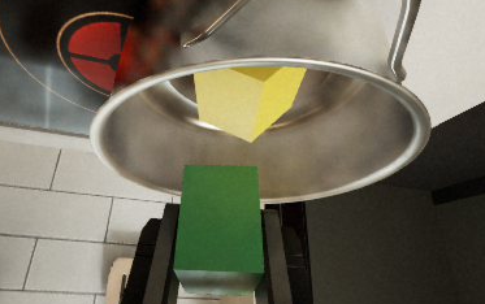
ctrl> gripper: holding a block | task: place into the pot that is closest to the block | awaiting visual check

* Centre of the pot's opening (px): [247, 165]
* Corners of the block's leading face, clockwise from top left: [184, 164], [257, 165], [248, 210], [192, 208]
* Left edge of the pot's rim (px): [110, 164]
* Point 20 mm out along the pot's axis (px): [247, 214]
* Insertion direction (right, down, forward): [0.05, -0.93, 0.37]
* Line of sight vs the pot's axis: 68°
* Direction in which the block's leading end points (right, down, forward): [0.05, -0.83, 0.55]
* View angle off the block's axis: 61°
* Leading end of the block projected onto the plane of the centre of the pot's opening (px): [221, 169]
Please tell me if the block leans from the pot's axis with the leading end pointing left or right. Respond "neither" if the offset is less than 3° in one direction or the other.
neither
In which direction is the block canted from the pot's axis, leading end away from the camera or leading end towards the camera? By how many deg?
11° away
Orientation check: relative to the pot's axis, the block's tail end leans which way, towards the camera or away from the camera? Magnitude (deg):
11° towards
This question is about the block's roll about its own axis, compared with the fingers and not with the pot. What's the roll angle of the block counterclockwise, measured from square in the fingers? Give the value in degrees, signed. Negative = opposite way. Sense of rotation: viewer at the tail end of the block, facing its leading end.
2
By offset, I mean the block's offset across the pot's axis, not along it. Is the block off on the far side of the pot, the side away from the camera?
Yes
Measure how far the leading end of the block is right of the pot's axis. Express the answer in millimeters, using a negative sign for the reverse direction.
-10.8
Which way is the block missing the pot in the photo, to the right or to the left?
It's missing it to the left.
